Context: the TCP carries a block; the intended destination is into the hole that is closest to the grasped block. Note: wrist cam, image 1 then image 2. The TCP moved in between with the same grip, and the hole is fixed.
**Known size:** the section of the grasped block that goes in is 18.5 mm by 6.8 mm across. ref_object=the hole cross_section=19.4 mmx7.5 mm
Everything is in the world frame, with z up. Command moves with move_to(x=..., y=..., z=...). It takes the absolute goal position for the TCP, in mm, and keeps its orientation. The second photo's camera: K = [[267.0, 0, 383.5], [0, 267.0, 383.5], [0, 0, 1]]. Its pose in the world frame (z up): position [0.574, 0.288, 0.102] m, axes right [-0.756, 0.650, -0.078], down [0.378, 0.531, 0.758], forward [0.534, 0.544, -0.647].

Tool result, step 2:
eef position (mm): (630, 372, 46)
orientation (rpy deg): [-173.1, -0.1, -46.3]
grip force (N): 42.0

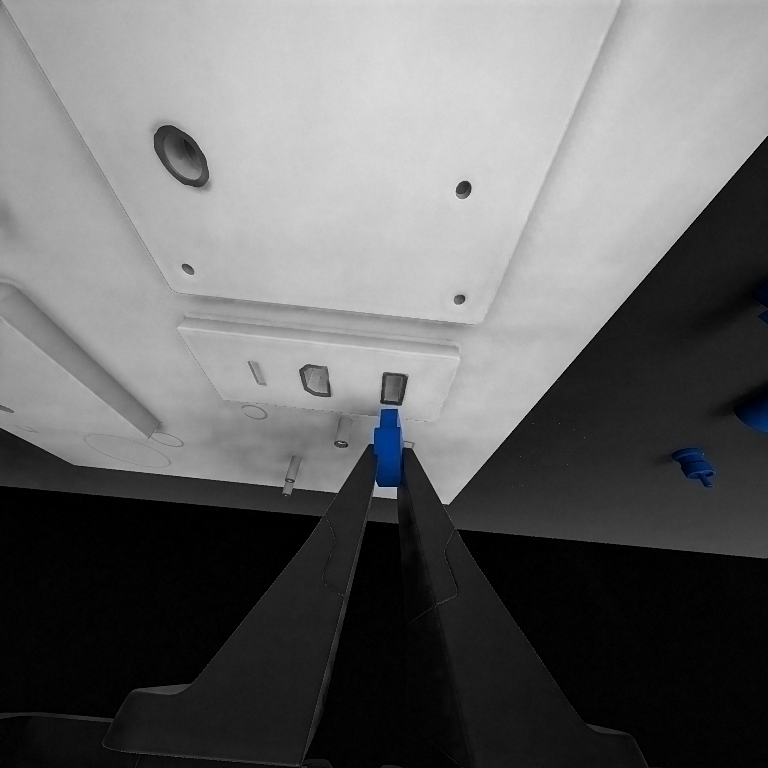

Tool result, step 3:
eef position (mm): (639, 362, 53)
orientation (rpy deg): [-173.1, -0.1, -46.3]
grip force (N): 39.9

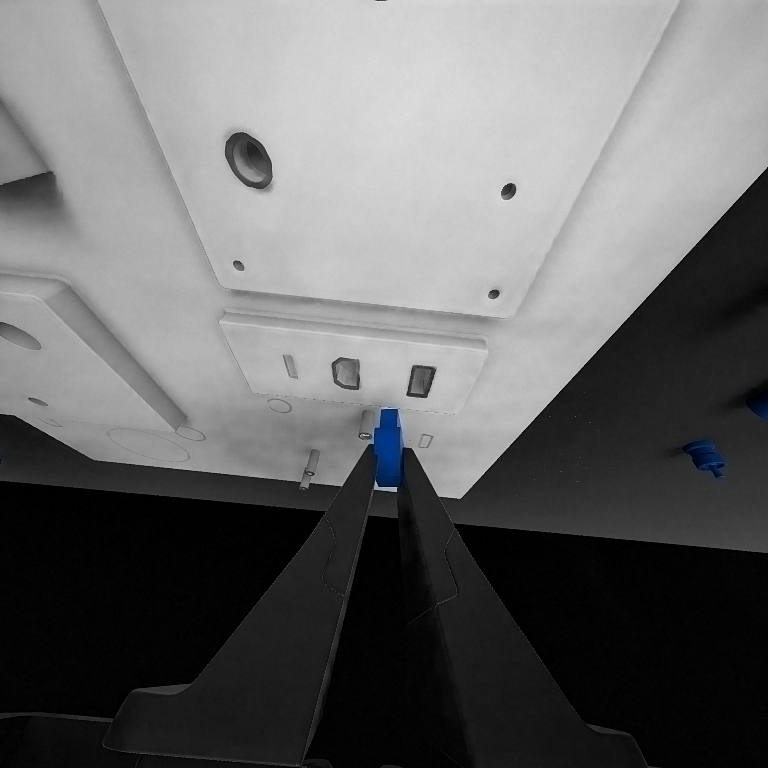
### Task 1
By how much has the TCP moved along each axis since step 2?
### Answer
(9, -10, 7)

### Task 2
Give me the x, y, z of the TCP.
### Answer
(639, 362, 53)

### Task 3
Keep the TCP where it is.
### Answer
move_to(x=639, y=362, z=53)
